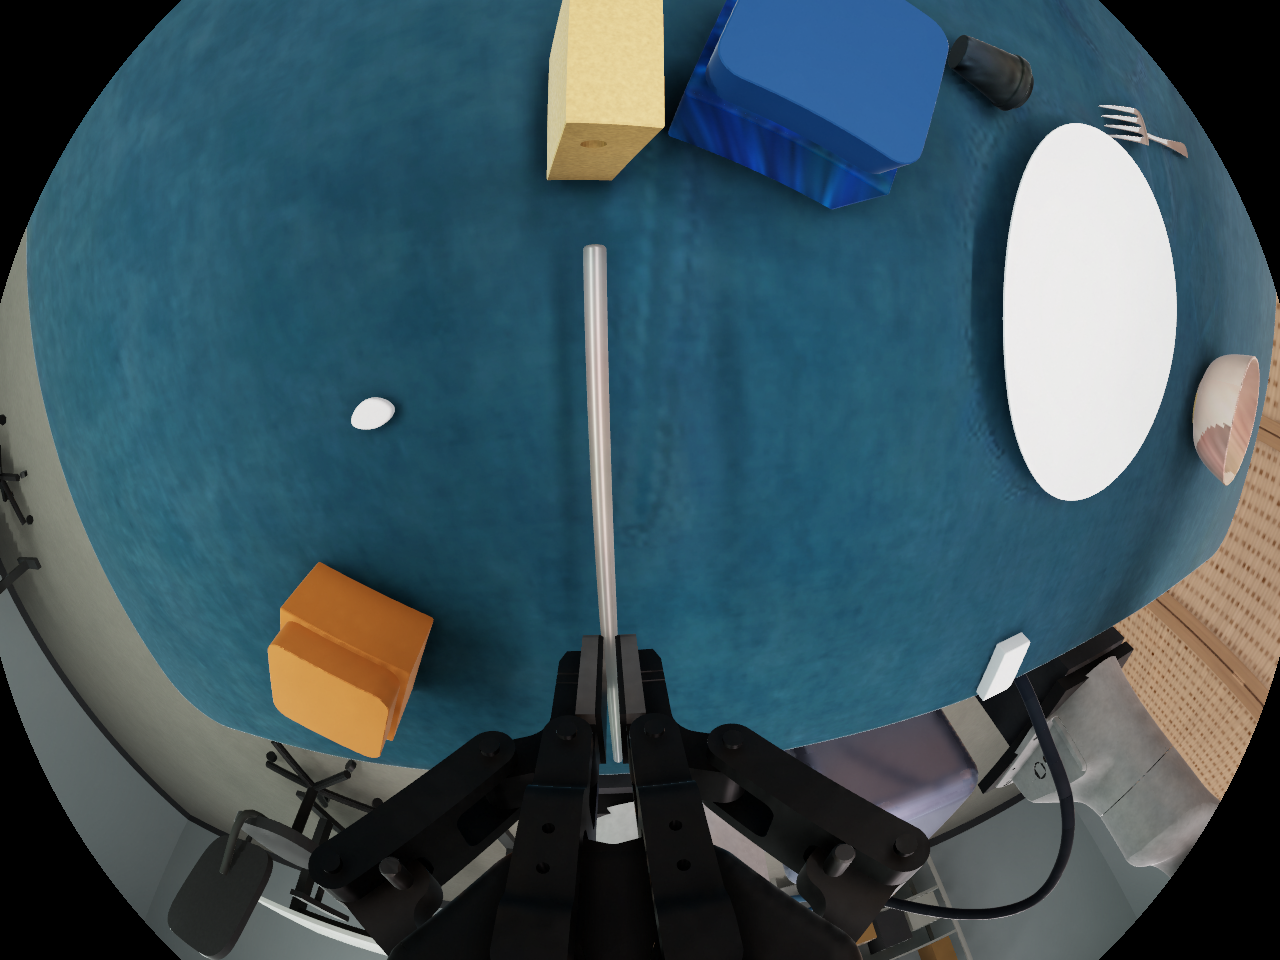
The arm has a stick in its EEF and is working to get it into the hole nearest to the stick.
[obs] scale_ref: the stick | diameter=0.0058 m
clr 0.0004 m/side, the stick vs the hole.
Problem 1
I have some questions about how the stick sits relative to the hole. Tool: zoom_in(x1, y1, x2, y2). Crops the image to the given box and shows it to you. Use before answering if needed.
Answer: zoom_in(480, 120, 760, 400)
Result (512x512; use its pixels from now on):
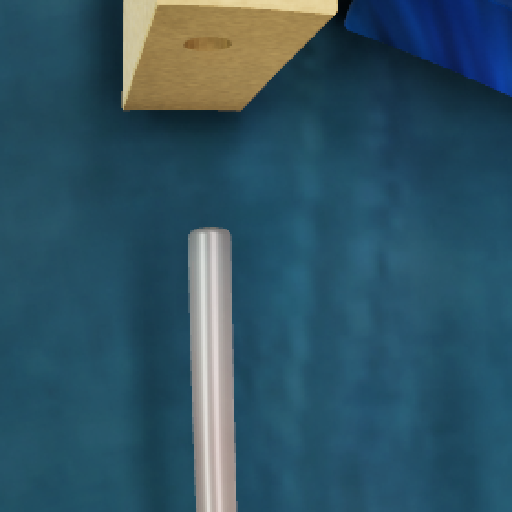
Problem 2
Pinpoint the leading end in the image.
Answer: [209, 230]
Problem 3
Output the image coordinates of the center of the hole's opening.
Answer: [207, 44]
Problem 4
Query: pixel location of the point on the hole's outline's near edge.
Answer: [207, 36]
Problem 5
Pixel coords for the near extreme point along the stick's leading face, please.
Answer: [209, 225]
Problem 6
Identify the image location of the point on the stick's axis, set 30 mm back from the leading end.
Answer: [214, 440]
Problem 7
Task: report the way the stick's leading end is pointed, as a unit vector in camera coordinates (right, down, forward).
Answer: [-0.02, -0.95, -0.30]
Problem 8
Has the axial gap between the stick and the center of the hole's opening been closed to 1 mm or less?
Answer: No
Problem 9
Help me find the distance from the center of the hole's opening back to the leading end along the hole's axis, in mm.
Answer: 27.5 mm
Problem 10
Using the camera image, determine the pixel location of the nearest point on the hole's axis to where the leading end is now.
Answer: [208, 229]
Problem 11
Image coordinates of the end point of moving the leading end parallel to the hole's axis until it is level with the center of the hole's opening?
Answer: [209, 47]
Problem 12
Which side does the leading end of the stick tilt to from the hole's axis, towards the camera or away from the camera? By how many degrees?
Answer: Away, 7°
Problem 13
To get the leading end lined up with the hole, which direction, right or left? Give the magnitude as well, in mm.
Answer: Left, 0.2 mm
